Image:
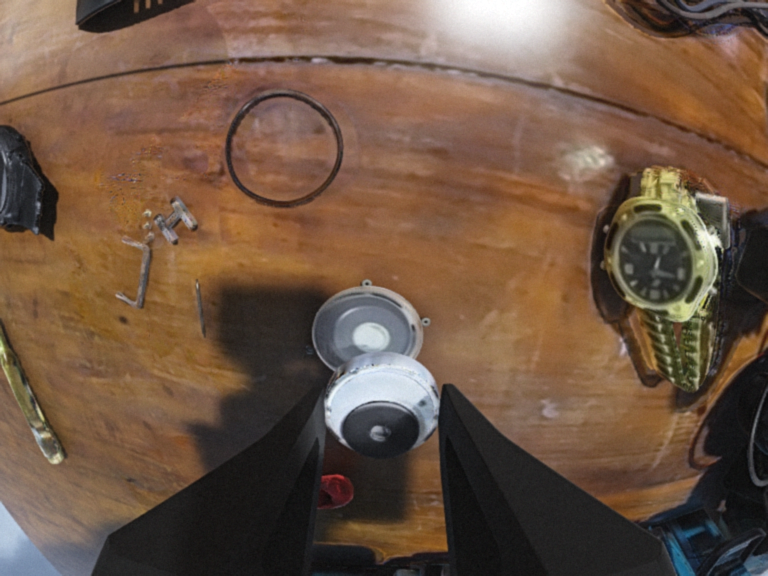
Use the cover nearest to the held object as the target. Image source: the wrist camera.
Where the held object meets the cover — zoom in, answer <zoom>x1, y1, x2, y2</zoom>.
<zoom>300, 230, 570, 500</zoom>
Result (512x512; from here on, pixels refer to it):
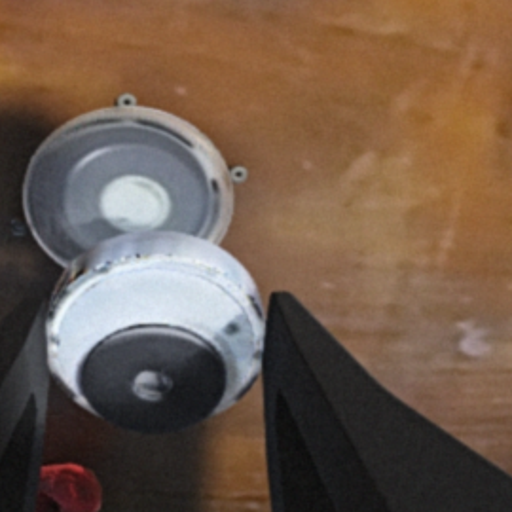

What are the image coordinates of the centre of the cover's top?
x=132, y=210

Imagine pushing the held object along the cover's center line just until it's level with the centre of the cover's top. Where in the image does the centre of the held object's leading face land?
x=159, y=222

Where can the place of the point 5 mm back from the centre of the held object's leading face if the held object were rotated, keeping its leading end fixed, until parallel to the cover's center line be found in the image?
x=155, y=342

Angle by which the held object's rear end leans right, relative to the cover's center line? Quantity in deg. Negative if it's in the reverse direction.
1

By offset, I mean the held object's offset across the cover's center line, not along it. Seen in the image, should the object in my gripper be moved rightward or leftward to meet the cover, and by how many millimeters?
Leftward, 5.5 mm

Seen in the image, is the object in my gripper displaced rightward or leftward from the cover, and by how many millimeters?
Rightward, 5.5 mm

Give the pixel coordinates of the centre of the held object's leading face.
x=155, y=323

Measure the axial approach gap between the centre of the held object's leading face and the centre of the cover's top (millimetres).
32.6 mm

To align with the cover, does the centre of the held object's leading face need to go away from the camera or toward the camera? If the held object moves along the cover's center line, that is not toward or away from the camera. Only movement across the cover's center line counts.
Toward

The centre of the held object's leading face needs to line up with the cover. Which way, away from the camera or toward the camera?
Toward

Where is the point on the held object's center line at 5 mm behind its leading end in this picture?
x=155, y=341

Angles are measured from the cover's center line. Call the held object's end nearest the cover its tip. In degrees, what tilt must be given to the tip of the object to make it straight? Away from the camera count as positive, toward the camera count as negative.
-2°

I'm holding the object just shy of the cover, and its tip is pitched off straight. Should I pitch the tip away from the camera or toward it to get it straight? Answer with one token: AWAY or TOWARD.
TOWARD

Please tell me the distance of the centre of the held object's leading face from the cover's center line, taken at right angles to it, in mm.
6.0 mm
